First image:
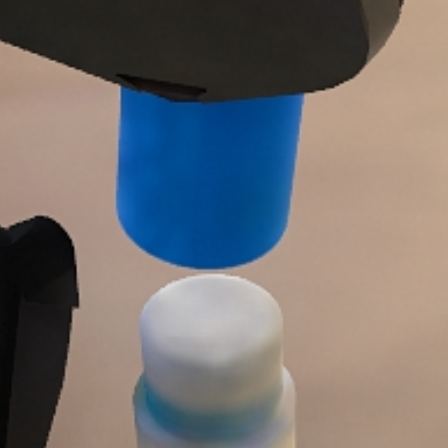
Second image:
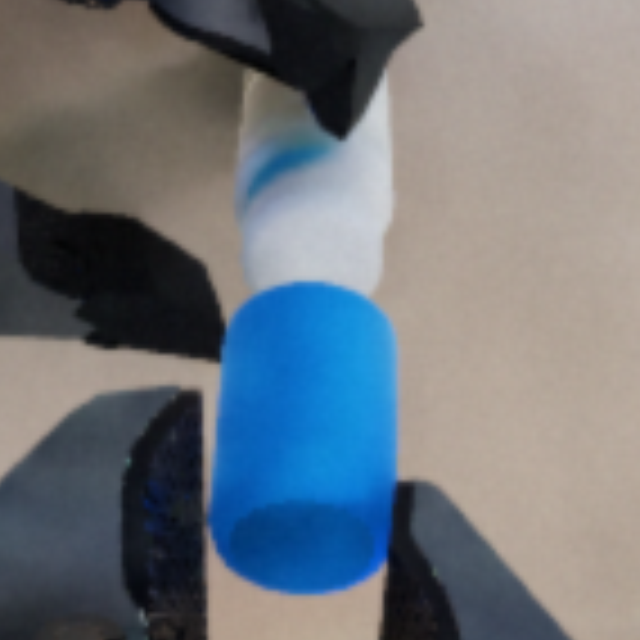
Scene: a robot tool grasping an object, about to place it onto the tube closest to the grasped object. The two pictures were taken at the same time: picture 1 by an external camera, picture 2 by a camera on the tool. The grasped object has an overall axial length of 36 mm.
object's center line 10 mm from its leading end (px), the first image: (207, 157)
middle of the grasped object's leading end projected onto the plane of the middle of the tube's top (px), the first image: (208, 315)
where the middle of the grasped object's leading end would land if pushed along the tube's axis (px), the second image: (312, 263)
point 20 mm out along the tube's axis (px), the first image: (206, 216)
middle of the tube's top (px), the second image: (311, 266)
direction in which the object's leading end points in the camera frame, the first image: [-0.18, 0.68, 0.71]
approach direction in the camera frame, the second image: [0.06, -0.66, 0.75]
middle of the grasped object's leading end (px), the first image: (203, 210)
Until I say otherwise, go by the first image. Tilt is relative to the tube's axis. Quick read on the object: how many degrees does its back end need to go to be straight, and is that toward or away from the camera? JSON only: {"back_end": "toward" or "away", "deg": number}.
{"back_end": "away", "deg": 3}
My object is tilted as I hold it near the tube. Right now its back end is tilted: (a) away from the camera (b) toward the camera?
b
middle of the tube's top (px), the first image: (211, 316)
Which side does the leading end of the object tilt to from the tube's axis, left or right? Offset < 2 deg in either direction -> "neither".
left
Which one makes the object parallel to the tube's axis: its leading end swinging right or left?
right
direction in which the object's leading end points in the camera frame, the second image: [0.06, -0.74, 0.67]
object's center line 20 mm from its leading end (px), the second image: (305, 451)
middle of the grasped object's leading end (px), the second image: (310, 346)
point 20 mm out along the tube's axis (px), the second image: (309, 346)
